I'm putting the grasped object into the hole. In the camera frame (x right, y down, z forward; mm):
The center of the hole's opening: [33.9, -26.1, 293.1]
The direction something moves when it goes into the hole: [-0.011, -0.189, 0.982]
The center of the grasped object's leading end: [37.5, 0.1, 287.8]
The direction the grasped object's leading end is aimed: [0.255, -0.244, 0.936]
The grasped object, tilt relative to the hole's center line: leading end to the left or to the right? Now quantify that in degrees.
Right, 15°

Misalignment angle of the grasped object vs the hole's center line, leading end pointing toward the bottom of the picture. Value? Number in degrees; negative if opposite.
-4

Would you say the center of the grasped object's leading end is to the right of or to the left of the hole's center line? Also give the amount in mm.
Right, 3.5 mm

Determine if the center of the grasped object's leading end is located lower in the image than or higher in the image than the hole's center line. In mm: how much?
Lower, 24.7 mm
